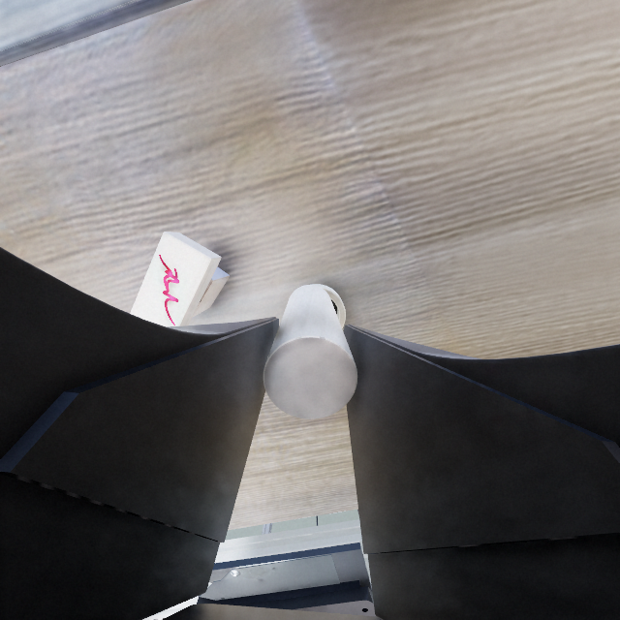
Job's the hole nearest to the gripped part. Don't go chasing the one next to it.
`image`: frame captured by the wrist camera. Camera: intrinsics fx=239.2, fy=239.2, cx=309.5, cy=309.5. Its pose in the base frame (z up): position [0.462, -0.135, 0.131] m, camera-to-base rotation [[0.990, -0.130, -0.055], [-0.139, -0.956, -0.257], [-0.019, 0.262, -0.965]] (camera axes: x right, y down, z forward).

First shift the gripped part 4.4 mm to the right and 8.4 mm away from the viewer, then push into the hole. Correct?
Yes. It's already straight, so go ahead.

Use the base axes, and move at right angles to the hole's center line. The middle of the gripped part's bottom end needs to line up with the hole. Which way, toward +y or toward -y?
-y

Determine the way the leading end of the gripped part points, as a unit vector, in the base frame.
[-0.02, 0.01, -1.00]

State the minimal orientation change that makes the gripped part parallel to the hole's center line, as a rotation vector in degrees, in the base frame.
[-1, -1, 0]

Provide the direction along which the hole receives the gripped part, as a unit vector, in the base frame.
[0.00, 0.00, -1.00]

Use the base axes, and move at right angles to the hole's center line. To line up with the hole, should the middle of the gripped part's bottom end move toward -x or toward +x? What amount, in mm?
+x, 3.0 mm

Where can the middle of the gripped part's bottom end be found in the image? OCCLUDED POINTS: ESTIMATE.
[309, 306]

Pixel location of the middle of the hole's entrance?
[315, 316]

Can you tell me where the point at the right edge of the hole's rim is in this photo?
[339, 317]

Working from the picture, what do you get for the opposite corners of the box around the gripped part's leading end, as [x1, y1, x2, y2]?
[287, 284, 331, 327]

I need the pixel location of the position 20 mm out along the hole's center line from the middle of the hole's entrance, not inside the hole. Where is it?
[316, 325]

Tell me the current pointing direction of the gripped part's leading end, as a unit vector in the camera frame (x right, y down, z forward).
[0.00, -0.27, 0.96]

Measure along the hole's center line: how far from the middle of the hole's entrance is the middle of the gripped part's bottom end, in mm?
4.3 mm

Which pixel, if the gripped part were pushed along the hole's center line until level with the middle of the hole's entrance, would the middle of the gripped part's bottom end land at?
[310, 304]

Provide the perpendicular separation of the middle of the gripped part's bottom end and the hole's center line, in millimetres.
9.5 mm
